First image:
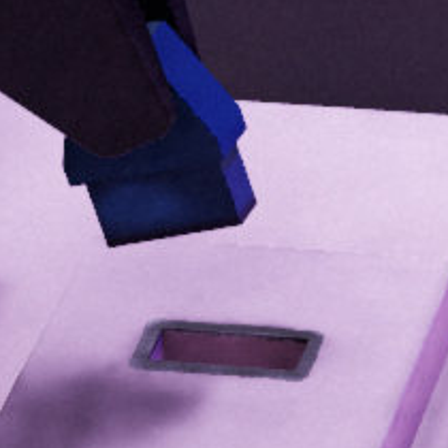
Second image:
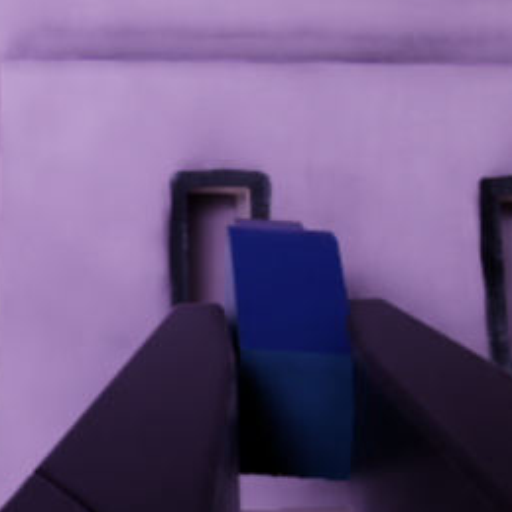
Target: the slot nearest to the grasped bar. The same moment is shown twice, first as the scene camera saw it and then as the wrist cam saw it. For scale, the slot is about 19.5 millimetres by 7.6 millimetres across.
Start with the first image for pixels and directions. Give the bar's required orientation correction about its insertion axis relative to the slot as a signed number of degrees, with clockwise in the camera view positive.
-3°
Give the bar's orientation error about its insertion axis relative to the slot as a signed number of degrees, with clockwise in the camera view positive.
3°
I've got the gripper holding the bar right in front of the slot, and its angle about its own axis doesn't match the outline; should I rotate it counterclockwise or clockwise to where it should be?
Rotate it 3° counterclockwise.
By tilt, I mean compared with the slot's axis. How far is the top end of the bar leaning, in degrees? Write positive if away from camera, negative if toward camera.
+11°
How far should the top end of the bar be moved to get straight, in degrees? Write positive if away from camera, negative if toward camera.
-11°
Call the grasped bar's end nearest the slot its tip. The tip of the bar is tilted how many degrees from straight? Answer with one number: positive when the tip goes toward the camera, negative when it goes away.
+11°
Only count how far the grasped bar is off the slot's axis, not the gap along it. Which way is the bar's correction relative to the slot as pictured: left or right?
Right
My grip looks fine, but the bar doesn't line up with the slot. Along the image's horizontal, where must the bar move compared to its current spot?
To the right of it.
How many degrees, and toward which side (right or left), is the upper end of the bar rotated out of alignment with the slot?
14° to the left
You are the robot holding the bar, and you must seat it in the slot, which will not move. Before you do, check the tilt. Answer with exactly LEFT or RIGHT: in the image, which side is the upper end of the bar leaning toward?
LEFT
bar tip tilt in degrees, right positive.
14
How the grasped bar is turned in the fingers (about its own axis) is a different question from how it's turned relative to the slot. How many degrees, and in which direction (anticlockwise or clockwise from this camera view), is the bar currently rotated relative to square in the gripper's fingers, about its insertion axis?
6°, clockwise
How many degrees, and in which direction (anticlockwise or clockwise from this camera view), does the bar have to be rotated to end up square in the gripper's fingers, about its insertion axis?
6°, anticlockwise
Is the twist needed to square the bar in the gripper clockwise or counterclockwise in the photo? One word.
counterclockwise
